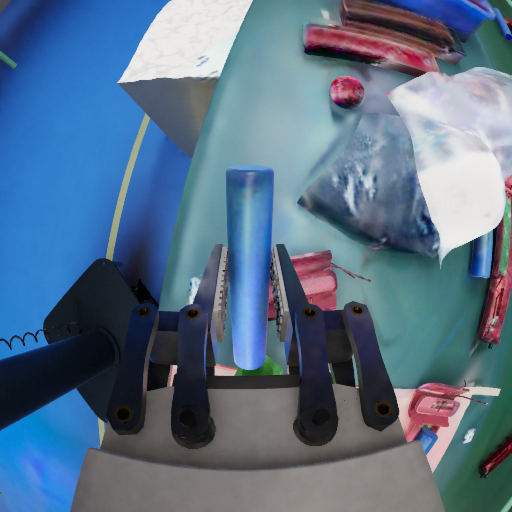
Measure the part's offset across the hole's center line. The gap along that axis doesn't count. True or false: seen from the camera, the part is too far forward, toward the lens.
False
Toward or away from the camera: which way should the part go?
Toward the camera
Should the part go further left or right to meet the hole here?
right
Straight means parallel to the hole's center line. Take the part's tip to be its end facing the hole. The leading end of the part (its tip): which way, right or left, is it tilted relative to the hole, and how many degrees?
Left, 9°
